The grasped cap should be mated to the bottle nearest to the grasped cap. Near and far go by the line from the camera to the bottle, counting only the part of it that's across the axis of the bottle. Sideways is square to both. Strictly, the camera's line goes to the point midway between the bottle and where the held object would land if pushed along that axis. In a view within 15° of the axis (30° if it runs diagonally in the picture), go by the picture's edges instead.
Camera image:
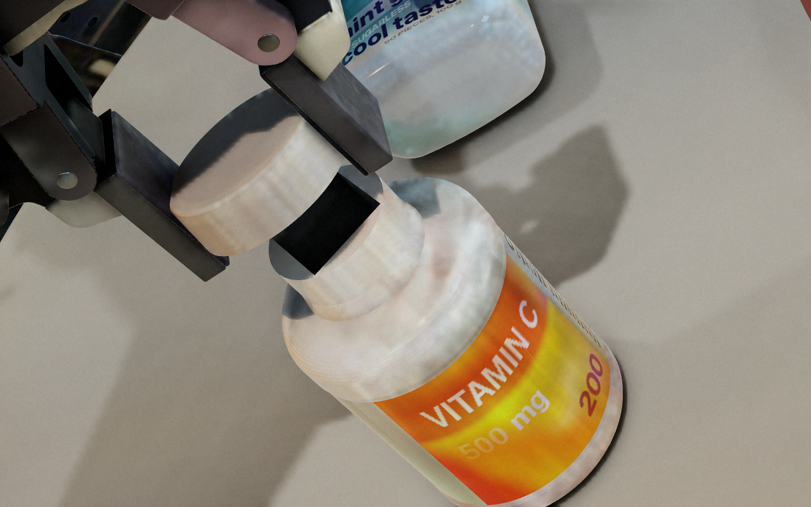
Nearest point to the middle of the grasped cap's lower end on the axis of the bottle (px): [283, 180]

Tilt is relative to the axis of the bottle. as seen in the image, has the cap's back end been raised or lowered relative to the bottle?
it's been raised.

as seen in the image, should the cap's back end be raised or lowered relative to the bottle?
it should be lowered.
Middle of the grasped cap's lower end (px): [275, 188]
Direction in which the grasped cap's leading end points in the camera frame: [0.58, 0.67, 0.46]

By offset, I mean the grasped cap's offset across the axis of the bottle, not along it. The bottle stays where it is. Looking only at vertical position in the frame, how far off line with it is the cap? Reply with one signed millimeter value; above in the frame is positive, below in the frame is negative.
-2.4 mm

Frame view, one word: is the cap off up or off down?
down
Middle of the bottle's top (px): [325, 221]
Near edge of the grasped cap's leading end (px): [302, 213]

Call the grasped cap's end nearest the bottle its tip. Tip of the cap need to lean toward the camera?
No
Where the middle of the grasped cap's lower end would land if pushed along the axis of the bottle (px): [316, 228]
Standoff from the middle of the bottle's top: 15.3 mm
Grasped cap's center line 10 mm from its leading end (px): [245, 155]
